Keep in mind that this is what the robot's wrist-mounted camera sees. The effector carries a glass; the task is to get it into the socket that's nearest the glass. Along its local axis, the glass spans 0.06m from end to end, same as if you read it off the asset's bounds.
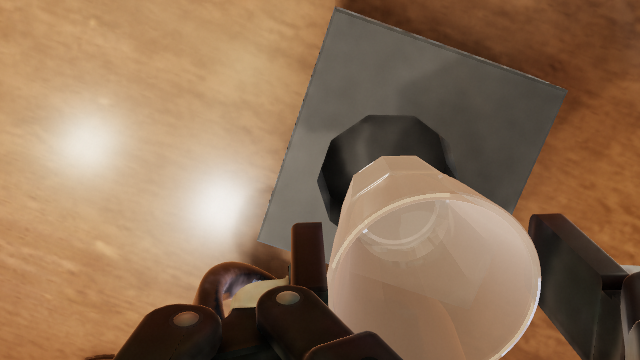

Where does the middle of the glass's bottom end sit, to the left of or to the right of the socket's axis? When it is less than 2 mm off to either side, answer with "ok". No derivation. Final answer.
ok

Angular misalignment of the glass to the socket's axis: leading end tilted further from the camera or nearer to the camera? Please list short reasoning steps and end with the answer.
Leading end at [395, 203]
50 mm back along its center line: [426, 275]
If it were straight, that would be at [413, 263]
The difference has a component of 15.5 px further from the camera
At about 3.56 px/mm, that's 15.5 / 3.56 = 4.4 mm
Its tail end leans asin(4.4 / 50) = 5° that way, so its leading end points nearer to the camera
=> Nearer

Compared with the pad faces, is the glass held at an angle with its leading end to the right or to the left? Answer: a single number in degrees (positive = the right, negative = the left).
0

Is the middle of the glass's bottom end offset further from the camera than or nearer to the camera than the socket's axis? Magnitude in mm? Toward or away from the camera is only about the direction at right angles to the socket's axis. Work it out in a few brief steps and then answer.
Leading end at [395, 203], socket at [388, 182]
Gap along the axis ≈ 4.0 mm
Pushed straight in, it lands at [394, 199]
Its miss has a component of 18.6 px further from the camera
Scale that way ≈ 2.83 px/mm
Offset = 18.6 / 2.83 = 6.6 mm
=> 6.6 mm further

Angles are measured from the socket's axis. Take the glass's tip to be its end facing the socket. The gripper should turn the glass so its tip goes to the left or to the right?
So the tip goes to the right.

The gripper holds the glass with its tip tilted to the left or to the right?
The tip is tilted to the left.

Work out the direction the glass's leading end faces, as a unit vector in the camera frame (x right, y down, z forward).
[-0.05, -0.34, 0.94]

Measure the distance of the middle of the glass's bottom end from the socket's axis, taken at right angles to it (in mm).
6.6
